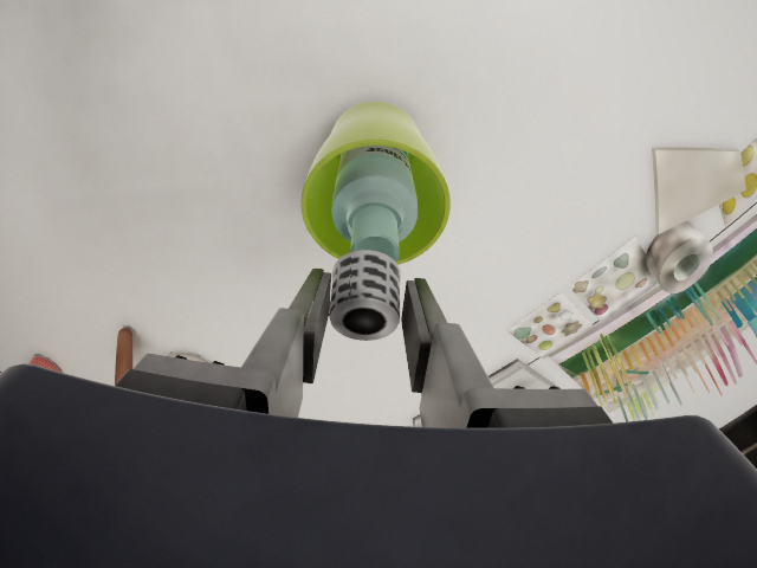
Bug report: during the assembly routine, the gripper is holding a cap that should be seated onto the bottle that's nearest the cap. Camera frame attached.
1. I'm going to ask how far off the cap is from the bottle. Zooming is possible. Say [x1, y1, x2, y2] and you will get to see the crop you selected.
[280, 200, 440, 360]
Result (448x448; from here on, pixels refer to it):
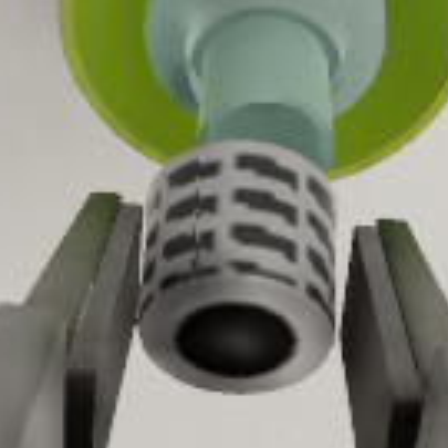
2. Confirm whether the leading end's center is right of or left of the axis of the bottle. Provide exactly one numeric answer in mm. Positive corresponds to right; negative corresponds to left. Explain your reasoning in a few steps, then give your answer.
Leading end at [242, 212], bottle at [265, 150]
Gap along the axis ≈ 8.2 mm
Pushed straight on, it lands at [243, 176]
Its miss has a component of 22.0 px left
Scale that way ≈ 6.85 px/mm
Offset = 22.0 / 6.85 = 3.2 mm
Answer: -3.2
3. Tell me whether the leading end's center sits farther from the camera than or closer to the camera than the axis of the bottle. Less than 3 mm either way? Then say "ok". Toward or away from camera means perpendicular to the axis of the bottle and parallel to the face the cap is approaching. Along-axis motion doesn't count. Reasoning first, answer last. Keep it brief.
Leading end at [242, 212], bottle at [265, 150]
Gap along the axis ≈ 8.2 mm
Pushed straight on, it lands at [243, 176]
Its miss has a component of 25.5 px farther from the camera
Scale that way ≈ 5.38 px/mm
Offset = 25.5 / 5.38 = 4.7 mm
Answer: farther
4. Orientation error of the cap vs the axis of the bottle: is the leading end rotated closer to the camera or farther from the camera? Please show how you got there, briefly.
Leading end at [242, 212]
20 mm back along its center line: [236, 322]
If it were straight, that would be at [239, 314]
The difference has a component of 8.4 px farther from the camera
At about 5.37 px/mm, that's 8.4 / 5.37 = 1.6 mm
Its back end leans asin(1.6 / 20) = 5° that way, so its leading end points closer to the camera
Answer: closer
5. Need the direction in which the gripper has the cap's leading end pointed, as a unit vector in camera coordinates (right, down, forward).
[0.02, -0.72, 0.69]
